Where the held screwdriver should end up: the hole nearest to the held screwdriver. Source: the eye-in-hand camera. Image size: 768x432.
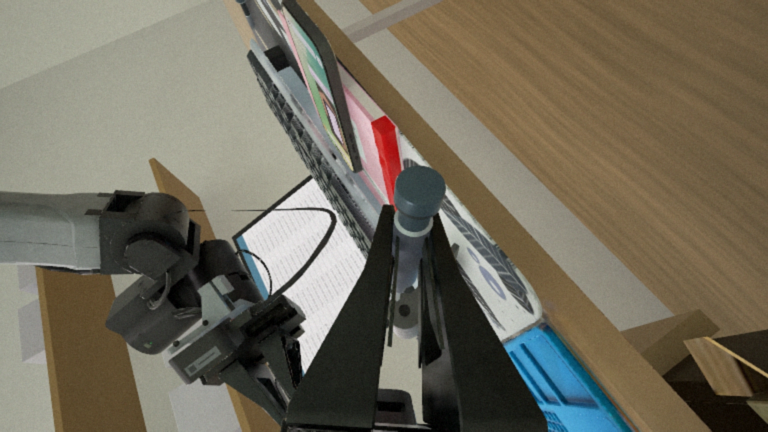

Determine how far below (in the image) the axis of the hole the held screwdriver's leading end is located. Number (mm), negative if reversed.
1.7
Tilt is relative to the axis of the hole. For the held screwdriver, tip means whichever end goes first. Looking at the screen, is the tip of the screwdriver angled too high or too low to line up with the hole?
Too low
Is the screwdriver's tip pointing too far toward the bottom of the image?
Yes
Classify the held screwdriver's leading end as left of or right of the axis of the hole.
left
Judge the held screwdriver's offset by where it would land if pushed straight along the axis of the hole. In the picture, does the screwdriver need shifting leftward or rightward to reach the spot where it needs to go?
It needs shifting rightward.
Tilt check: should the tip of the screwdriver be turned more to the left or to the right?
right
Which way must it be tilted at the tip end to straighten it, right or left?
right
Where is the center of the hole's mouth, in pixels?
(404, 310)
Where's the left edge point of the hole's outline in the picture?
(398, 310)
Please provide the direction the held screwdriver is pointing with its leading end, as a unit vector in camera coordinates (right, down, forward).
[-0.04, 0.54, 0.84]
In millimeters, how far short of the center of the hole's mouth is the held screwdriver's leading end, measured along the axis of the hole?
Hard to tell when looking along the axis: about 24 to 49 mm. A look from the side would help.
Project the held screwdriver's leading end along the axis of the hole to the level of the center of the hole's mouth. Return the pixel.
(399, 313)
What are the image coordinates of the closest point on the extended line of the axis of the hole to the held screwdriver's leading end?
(402, 297)
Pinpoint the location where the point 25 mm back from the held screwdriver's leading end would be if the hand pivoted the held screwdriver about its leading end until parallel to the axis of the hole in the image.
(393, 289)
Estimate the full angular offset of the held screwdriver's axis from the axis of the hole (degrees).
9.2
